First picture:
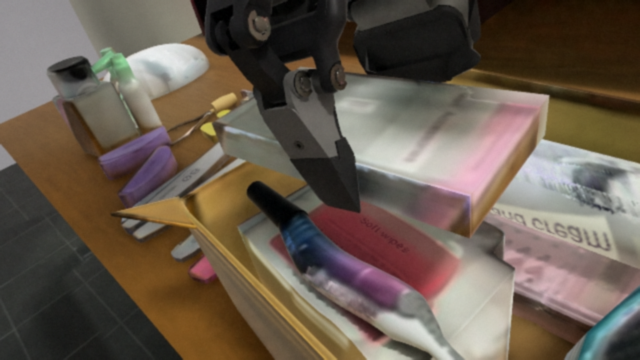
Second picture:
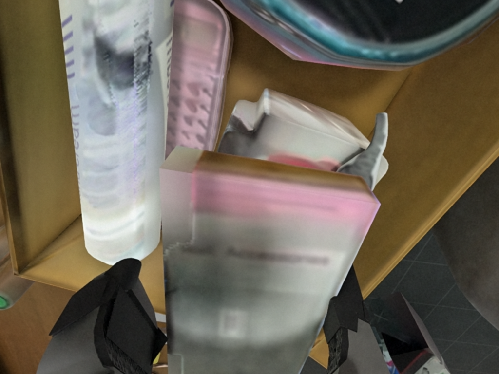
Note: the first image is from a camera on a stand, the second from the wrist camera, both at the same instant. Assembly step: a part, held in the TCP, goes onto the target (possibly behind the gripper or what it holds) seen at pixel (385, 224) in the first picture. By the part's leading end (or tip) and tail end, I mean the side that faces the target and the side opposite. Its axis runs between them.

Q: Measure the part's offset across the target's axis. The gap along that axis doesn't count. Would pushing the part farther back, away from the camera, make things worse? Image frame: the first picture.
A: Yes

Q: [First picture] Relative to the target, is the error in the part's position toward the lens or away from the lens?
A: Away from the lens

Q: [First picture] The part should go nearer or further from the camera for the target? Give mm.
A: Nearer, 1.8 mm.

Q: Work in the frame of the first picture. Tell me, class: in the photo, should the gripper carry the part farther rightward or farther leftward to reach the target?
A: It should carry it farther rightward.

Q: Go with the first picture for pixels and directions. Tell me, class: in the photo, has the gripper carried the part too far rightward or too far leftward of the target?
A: It has carried it too far leftward.

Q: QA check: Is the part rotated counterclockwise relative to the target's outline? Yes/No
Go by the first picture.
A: Yes

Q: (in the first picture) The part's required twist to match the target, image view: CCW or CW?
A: CW

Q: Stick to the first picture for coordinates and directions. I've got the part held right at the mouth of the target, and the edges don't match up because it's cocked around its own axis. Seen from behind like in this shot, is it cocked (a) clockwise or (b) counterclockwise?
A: b
